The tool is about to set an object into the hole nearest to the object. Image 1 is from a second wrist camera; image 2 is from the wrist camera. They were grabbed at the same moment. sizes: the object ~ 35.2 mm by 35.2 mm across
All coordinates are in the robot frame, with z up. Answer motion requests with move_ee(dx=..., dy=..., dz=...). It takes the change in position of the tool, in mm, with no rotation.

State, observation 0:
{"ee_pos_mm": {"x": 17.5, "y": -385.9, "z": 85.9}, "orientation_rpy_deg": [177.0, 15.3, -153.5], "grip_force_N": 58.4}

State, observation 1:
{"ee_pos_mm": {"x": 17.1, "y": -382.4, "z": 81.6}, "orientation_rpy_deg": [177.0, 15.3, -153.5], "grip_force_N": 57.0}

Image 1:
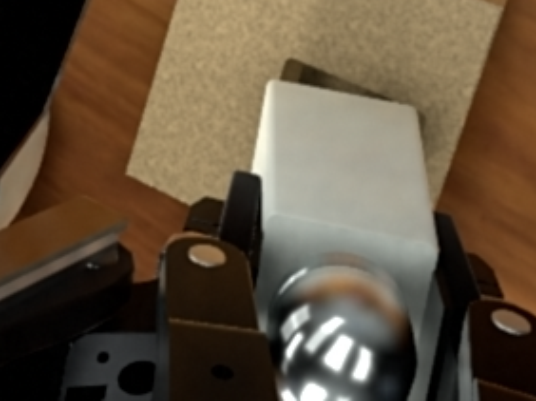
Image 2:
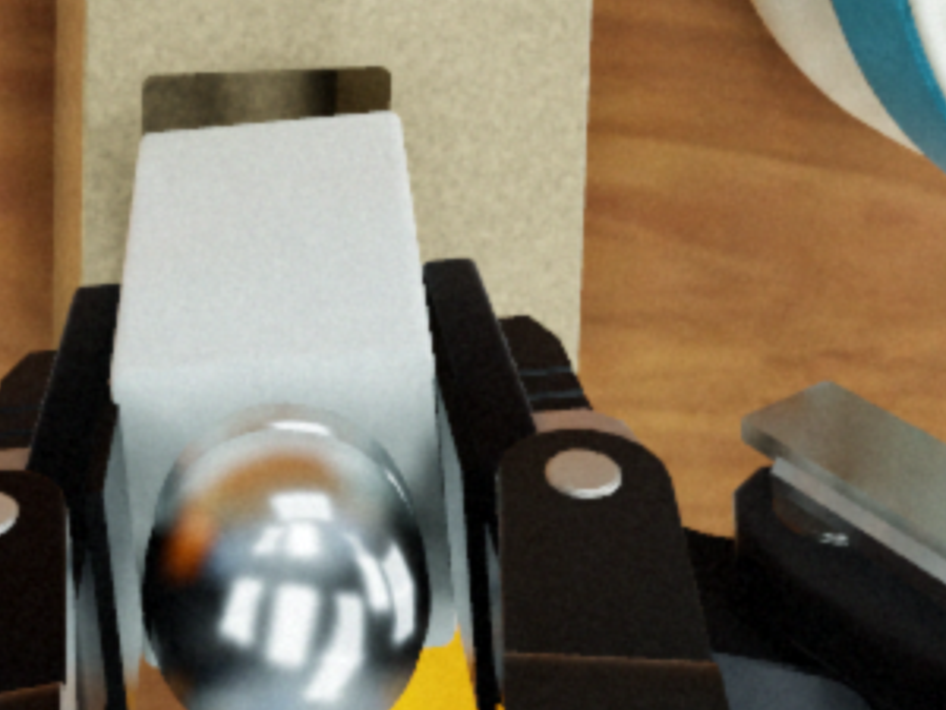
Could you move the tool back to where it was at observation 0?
move_ee(dx=0.4, dy=-3.5, dz=4.3)
